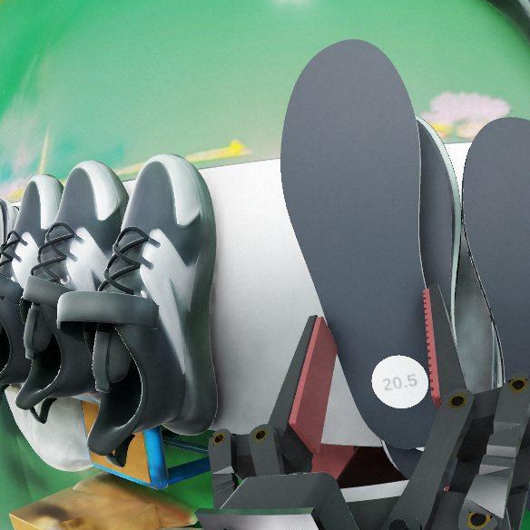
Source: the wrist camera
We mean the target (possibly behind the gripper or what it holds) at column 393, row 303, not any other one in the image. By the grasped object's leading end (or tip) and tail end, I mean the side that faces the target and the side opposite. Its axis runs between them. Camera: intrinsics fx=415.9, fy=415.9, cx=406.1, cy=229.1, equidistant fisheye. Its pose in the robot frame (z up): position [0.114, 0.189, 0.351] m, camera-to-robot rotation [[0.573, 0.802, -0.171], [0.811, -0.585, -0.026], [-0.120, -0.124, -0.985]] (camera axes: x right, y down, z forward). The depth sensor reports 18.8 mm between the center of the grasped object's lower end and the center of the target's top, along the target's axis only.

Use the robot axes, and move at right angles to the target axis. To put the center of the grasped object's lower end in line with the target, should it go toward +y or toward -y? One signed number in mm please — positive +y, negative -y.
-5.6
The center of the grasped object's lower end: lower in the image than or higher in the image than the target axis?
Higher
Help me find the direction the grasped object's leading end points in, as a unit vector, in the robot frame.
[-0.09, 0.07, -0.99]
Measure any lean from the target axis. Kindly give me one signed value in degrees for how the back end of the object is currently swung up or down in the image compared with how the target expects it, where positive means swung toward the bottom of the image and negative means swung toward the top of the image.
+6°
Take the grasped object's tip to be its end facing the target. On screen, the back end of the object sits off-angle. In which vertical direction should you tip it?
Up
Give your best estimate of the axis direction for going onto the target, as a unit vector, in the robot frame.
[0.00, 0.00, -1.00]
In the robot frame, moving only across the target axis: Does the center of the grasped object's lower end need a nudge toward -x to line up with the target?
No
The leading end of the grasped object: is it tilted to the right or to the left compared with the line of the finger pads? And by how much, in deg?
Can't tell exactly from this view: somewhere between 19° left and 9° right. I'd look again from closer, or from another side.
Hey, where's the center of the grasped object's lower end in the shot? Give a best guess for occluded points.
[359, 245]
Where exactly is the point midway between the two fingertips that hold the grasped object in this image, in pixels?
[378, 317]
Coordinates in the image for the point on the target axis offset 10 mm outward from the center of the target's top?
[390, 304]
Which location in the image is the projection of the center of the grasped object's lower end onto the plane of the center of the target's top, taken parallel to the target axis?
[367, 248]
